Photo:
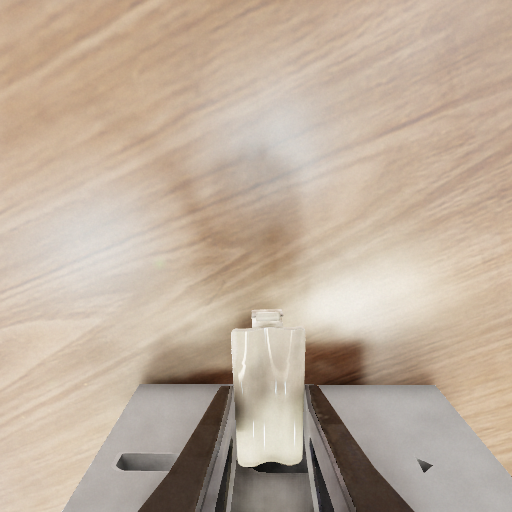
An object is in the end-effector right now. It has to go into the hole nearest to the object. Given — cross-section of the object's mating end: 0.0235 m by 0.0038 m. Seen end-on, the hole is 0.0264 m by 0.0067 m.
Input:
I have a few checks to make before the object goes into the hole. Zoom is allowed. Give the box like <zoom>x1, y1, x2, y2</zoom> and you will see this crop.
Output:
<zoom>110, 222, 400, 512</zoom>
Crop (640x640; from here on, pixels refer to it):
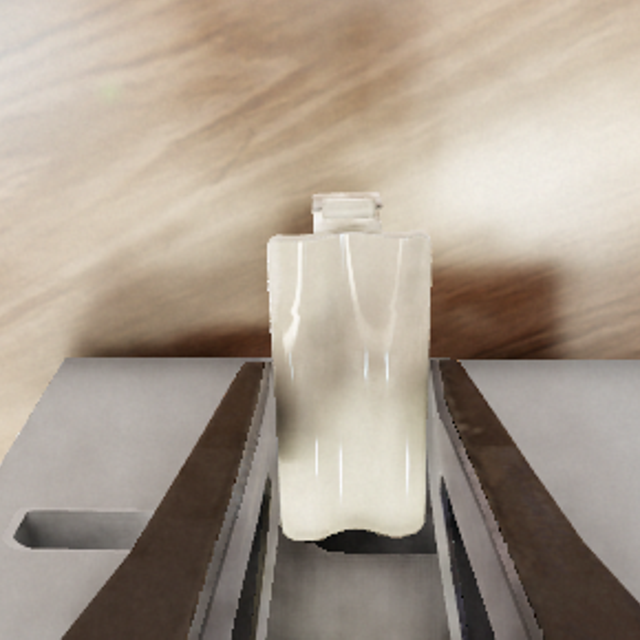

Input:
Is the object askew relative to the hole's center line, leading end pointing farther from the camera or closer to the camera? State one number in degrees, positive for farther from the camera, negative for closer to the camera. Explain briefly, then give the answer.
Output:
If it were straight, the object would be seen about 36° from end-on
It's seen about 37° from end-on
Its back end leans 37 - 36 = 1° farther from the camera, so its leading end points closer to the camera
=> -1

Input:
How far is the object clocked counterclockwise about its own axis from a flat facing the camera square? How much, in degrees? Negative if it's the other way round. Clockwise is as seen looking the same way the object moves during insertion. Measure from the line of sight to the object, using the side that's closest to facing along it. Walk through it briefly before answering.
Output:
Across its leading end, its midline runs from (304, 538) to (401, 533)
Square to the camera, that would run from (304, 535) to (402, 536)
So it's rolled about 4° counterclockwise
=> 4

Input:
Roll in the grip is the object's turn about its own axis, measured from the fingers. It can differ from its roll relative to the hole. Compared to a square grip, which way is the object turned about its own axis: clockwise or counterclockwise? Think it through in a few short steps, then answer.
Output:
Across its leading end, its midline runs from (304, 538) to (401, 533)
Square in the fingers, that would run from (304, 536) to (402, 535)
So it's rolled about 3° counterclockwise
=> Counterclockwise

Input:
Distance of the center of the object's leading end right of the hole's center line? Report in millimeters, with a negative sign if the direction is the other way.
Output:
-5.8

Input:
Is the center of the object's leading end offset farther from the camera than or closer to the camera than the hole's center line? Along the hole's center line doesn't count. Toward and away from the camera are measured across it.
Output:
Closer

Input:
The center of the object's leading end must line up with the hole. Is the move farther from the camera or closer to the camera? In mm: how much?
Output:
Farther, 3.3 mm

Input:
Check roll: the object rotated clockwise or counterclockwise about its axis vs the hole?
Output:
Counterclockwise

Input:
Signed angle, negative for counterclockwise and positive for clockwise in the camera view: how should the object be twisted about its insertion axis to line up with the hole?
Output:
4°

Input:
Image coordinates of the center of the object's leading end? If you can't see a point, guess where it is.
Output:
(353, 536)

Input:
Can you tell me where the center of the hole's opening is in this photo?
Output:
(387, 533)

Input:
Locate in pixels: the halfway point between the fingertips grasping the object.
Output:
(351, 397)

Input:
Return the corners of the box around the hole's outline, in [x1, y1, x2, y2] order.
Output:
[310, 513, 464, 553]

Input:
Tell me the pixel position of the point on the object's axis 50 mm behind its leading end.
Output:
(349, 272)

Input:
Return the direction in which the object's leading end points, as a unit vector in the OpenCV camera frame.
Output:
[0.02, 0.97, 0.26]

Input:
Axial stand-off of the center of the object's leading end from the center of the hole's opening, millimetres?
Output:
3.3 mm

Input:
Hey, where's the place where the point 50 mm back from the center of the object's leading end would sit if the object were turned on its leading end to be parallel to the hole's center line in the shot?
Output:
(350, 276)

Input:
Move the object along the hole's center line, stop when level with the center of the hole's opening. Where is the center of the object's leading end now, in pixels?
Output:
(353, 550)
